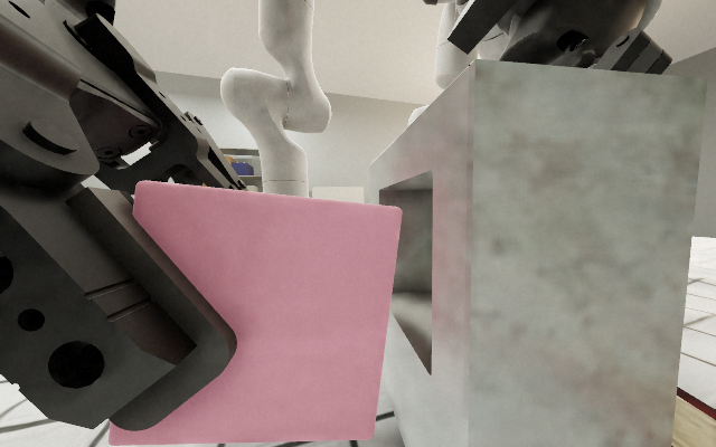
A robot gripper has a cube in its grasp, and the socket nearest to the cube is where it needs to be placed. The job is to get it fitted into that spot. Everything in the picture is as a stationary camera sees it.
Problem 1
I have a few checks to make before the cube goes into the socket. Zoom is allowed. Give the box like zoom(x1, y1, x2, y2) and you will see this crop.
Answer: zoom(140, 47, 540, 447)
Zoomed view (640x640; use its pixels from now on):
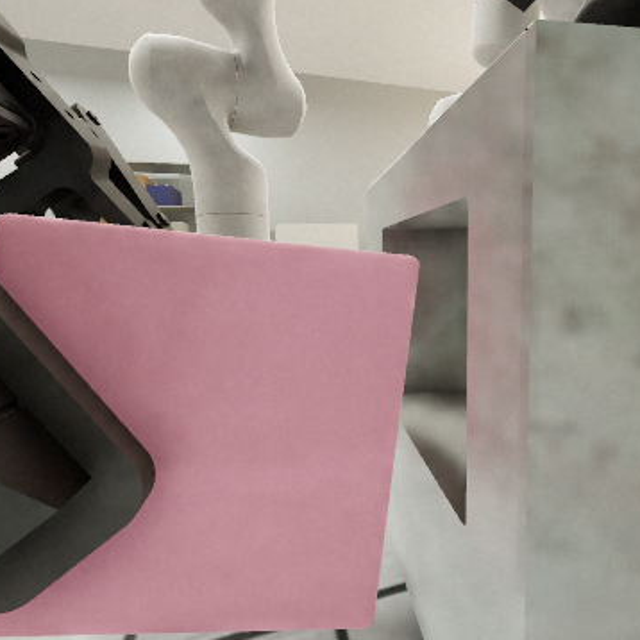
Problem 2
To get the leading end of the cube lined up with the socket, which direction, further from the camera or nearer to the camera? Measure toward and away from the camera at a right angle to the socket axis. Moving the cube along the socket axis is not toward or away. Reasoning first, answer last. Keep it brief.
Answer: Leading end at [366, 384], socket at [411, 332]
Gap along the axis ≈ 12.3 mm
Pushed straight in, it lands at [424, 380]
Its miss has a component of 7.8 px nearer to the camera
Scale that way ≈ 1.49 px/mm
Offset = 7.8 / 1.49 = 5.2 mm
Answer: further
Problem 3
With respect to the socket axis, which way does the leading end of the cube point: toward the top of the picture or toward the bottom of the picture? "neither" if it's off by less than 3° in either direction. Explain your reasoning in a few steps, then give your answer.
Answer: Leading end at [366, 384]
50 mm back along its center line: [104, 362]
If it were straight, that would be at [98, 405]
The difference has a component of 43.7 px toward the top of the picture
At about 5.65 px/mm, that's 43.7 / 5.65 = 7.7 mm
Its rear end leans asin(7.7 / 50) = 9° that way, so its leading end points toward the bottom of the picture
Answer: down
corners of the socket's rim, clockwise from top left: [381, 227], [468, 196], [466, 530], [384, 396]
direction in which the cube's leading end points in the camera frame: [0.99, 0.12, 0.12]
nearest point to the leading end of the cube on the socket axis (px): [358, 335]
